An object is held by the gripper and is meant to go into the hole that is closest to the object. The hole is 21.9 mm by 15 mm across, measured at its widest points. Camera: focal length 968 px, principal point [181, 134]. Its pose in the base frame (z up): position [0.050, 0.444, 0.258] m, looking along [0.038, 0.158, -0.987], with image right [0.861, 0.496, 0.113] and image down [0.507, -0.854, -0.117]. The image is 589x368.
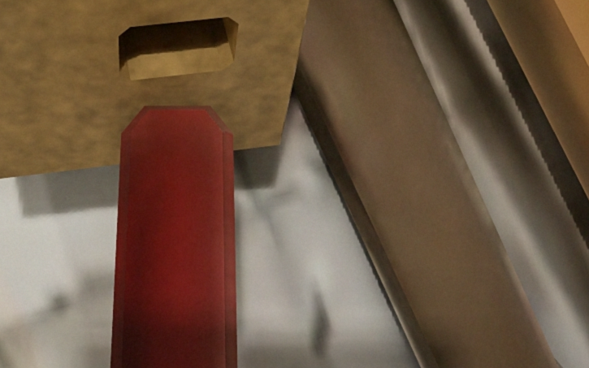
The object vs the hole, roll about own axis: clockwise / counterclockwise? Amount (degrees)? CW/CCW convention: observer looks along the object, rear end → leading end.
Counterclockwise, 4°
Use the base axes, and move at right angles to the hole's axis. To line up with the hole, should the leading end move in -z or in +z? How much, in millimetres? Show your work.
Move right ≈ 2.7 mm, along [0.73, 0.67, 0.14]
Move away from the camera ≈ -13.7 mm, along [0.42, -0.28, -0.86]
z: 2.7 × 0.14 + -13.7 × -0.86 = 12.2 mm
So: +z, 12.2 mm
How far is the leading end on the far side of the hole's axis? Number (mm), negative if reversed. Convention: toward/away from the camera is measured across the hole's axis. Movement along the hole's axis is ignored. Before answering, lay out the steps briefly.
Leading end at [178, 119], hole at [178, 49]
Gap along the axis ≈ 5.6 mm
Pushed straight in, it lands at [173, 96]
Its miss has a component of 45.0 px away from the camera
Scale that way ≈ 3.28 px/mm
Offset = 45.0 / 3.28 = 13.7 mm
So: +13.7
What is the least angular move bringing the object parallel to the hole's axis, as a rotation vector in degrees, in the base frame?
[-8, 0, 9]
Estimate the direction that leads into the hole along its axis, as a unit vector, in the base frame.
[-0.53, 0.69, -0.49]
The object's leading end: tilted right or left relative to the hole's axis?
Right
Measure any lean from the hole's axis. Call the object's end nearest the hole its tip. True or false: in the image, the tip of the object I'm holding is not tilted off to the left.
True
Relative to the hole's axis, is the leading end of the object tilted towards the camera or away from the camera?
Towards
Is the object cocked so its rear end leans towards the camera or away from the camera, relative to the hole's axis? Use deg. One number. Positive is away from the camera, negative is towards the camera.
+4
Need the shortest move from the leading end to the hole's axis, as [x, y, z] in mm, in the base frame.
[-3.8, 5.7, 12.2]
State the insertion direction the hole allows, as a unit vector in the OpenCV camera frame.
[-0.17, -0.80, 0.57]
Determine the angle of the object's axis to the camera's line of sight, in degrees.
59°
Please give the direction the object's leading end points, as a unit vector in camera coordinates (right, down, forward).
[0.02, -0.87, 0.50]
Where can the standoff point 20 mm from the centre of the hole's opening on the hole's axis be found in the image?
[197, 136]
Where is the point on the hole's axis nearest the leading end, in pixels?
[183, 72]
